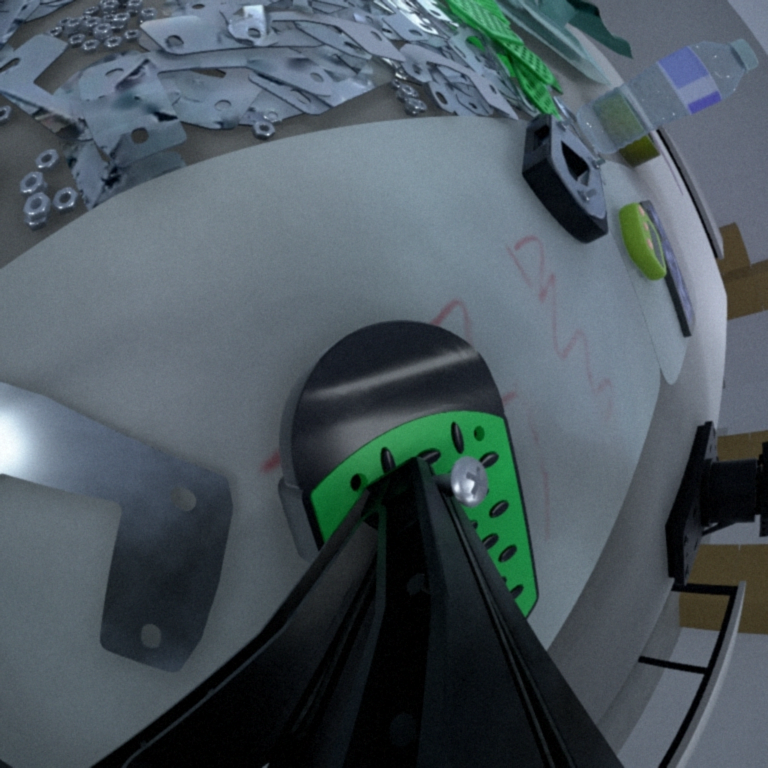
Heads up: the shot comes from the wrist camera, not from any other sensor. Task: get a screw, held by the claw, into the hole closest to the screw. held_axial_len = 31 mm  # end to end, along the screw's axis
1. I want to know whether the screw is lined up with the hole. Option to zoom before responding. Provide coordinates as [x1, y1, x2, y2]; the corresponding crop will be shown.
[310, 430, 460, 580]
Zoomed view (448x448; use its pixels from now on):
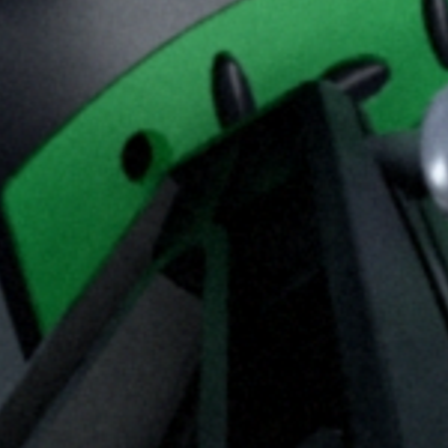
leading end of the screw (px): (165, 195)
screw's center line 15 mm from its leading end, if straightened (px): (285, 219)
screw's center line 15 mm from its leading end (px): (298, 180)

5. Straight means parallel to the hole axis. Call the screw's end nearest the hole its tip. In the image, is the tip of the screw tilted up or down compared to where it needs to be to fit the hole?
down

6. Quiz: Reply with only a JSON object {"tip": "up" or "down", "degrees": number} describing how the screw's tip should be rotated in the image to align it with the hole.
{"tip": "up", "degrees": 9}

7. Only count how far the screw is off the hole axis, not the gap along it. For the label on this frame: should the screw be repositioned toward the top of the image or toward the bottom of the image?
Top

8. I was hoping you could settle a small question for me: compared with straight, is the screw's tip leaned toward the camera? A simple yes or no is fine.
Yes

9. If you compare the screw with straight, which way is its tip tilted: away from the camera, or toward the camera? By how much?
Toward the camera, 2 degrees
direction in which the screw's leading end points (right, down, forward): [-0.57, 0.30, 0.76]

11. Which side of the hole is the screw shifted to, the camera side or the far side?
The far side, 1 mm.
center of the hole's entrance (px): (147, 158)
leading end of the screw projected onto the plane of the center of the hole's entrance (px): (151, 192)
